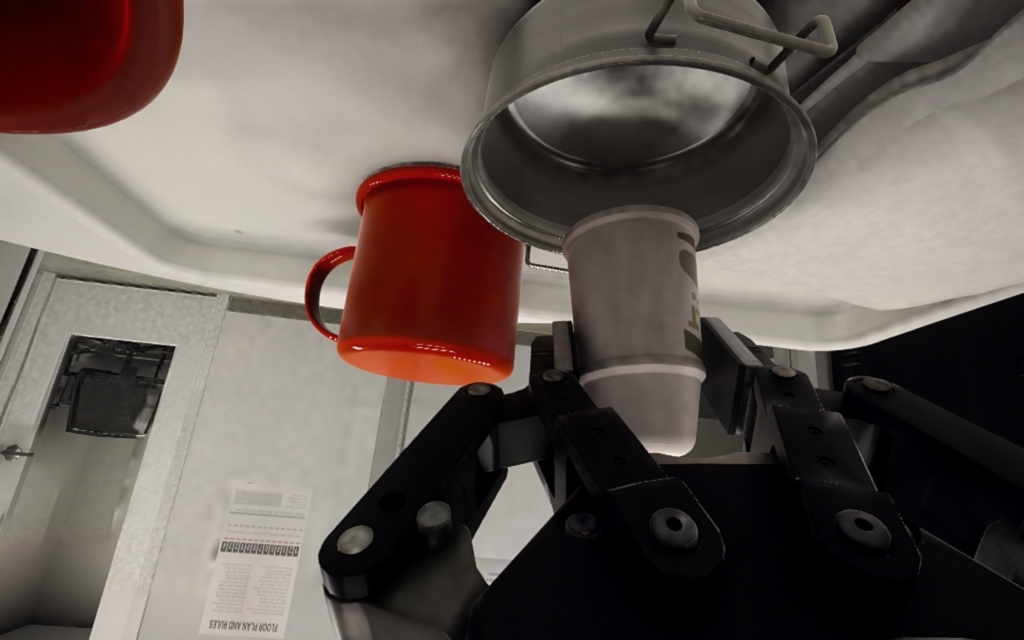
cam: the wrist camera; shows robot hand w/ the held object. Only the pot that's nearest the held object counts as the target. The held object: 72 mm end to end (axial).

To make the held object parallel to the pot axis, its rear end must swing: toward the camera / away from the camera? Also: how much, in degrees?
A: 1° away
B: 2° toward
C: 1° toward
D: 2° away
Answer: D
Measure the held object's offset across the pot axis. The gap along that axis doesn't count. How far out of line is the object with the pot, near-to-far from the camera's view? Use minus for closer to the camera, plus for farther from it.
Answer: +25 mm
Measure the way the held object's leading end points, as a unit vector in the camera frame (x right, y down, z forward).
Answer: [0.01, -0.94, 0.34]
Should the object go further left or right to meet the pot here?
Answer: left
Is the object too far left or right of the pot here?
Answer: right
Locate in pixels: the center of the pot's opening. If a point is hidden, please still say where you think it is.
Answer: (624, 192)
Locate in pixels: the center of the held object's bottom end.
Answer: (628, 241)
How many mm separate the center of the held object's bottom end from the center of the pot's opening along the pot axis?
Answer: 3 mm
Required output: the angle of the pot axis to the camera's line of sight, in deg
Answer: 58
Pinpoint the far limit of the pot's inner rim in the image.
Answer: (623, 259)
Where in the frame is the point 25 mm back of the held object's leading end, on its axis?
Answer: (633, 308)
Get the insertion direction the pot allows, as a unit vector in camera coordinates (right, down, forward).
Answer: [0.09, -0.95, 0.30]
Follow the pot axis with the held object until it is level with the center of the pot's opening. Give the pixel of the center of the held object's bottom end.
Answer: (628, 232)
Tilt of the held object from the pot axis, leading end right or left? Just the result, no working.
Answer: left
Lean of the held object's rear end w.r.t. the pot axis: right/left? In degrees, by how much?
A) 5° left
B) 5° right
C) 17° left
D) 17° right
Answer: B
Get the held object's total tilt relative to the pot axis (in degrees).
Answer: 5
